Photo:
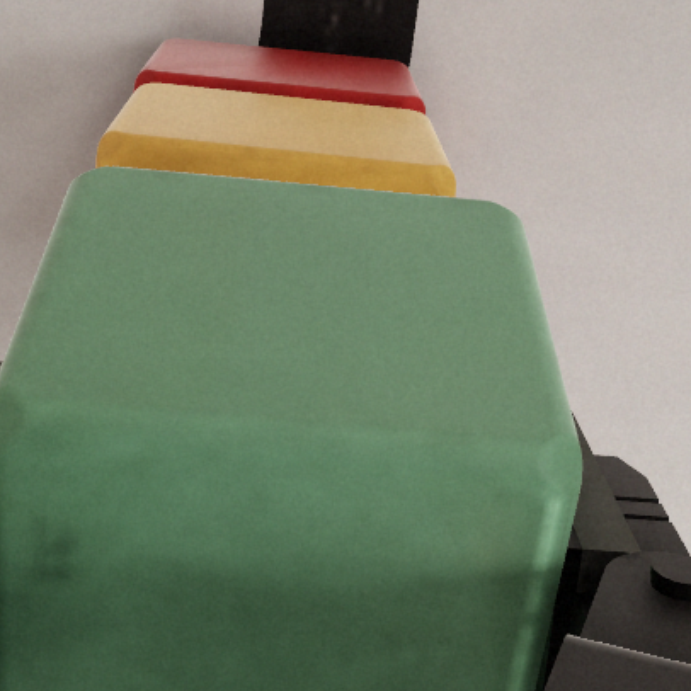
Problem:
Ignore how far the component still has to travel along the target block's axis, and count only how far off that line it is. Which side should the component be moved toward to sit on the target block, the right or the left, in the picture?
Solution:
left
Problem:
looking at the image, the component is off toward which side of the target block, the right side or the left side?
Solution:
the right side
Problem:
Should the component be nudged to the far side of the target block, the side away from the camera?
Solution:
Yes
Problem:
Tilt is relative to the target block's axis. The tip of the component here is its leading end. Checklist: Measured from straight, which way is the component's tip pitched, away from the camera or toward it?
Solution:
The tip is pitched 12° toward the camera.
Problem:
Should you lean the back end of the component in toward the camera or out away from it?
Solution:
toward
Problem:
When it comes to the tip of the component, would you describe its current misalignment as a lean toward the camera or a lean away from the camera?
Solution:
Toward
